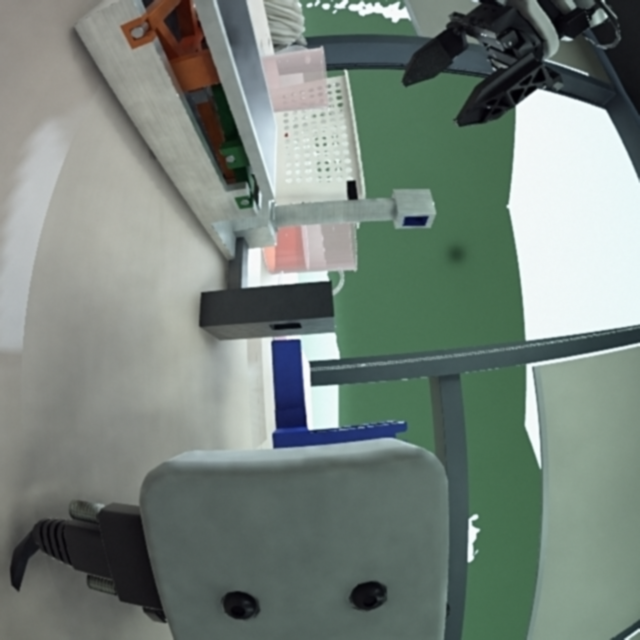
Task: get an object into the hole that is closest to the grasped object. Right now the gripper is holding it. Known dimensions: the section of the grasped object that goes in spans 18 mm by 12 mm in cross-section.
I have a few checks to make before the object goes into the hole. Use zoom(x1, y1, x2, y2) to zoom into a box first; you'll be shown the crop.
zoom(200, 300, 340, 440)
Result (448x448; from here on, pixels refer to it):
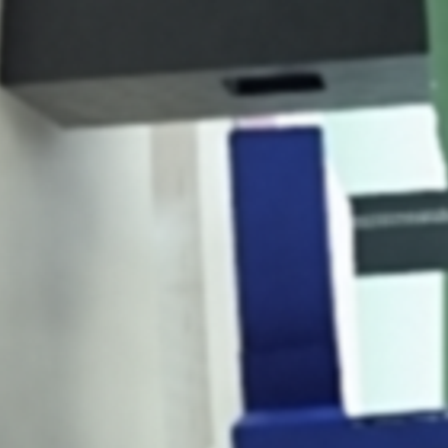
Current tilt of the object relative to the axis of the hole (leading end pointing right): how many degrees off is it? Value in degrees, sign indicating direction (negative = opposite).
-1.4
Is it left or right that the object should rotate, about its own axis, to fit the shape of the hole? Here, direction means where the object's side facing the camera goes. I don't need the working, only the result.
left
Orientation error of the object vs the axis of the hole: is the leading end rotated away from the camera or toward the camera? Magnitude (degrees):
toward, 1.5°
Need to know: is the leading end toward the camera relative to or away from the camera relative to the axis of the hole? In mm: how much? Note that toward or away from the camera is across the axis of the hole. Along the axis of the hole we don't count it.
Hard to tell from this view: somewhere between 4 mm toward and 6 mm away. I'd look again from closer, or from another side.
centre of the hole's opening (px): x=274, y=85
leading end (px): x=275, y=131
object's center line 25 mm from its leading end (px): x=283, y=262
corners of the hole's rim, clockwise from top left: x=218, y=79, x=319, y=71, x=327, y=90, x=232, y=97
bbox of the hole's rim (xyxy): [218, 71, 327, 97]
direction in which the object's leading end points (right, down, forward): [-0.08, -0.96, 0.26]
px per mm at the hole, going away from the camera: 1.4
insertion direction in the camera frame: [-0.06, -0.96, 0.29]
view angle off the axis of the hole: 74.1°
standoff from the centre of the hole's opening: 9 mm
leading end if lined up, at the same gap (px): x=275, y=131
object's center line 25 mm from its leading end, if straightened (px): x=280, y=262
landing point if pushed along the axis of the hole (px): x=274, y=85
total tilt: 2.0°
